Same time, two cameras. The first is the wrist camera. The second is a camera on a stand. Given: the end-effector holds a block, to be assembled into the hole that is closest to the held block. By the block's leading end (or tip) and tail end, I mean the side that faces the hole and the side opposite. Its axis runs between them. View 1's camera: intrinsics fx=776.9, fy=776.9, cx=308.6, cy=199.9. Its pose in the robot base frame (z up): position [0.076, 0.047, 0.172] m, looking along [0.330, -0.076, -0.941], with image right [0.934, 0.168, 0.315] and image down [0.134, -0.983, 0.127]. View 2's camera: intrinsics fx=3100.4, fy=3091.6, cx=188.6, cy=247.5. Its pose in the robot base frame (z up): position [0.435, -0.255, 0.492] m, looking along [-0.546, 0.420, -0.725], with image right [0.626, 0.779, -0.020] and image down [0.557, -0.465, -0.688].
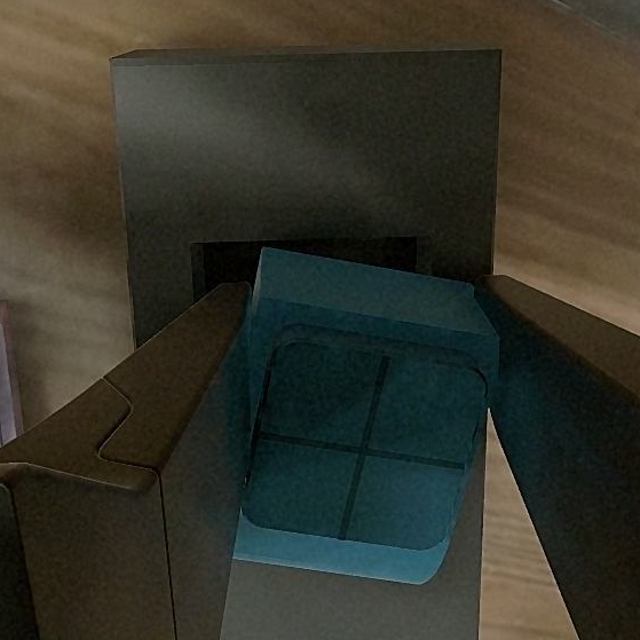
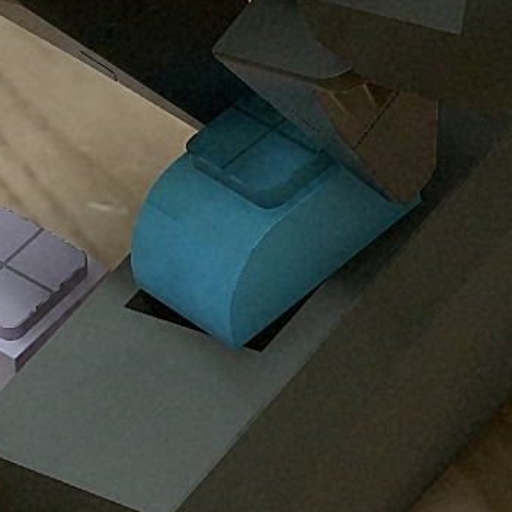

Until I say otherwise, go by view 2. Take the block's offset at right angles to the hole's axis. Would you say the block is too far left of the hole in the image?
No
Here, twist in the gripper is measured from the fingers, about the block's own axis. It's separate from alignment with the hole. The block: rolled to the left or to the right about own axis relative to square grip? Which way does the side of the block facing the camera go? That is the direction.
left
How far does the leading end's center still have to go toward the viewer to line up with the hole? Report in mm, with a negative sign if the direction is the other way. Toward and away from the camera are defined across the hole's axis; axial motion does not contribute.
-3
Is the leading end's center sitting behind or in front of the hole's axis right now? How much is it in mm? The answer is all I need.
3 mm in front
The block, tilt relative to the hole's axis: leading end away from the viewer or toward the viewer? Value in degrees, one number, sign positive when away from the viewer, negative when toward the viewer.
1
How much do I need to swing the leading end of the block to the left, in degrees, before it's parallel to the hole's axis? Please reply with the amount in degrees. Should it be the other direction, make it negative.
0
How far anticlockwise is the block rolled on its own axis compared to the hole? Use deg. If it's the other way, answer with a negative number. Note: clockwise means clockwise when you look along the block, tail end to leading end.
-13
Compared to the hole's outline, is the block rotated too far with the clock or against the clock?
with
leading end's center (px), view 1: [335, 407]
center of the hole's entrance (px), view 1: [314, 398]
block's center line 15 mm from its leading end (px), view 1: [343, 465]
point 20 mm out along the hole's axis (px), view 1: [318, 474]
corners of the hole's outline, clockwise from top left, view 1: [190, 242], [431, 236], [426, 536], [209, 543]
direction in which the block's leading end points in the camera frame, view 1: [-0.04, -0.26, 0.96]
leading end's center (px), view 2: [278, 243]
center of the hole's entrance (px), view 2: [272, 240]
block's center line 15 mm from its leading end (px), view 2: [255, 187]
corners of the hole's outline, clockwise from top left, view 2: [281, 135], [420, 173], [261, 352], [123, 306]
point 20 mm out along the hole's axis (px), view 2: [239, 163]
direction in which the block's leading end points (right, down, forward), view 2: [0.31, 0.71, 0.63]
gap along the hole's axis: 1 mm
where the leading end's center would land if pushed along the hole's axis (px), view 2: [280, 247]
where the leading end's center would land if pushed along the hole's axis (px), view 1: [334, 404]
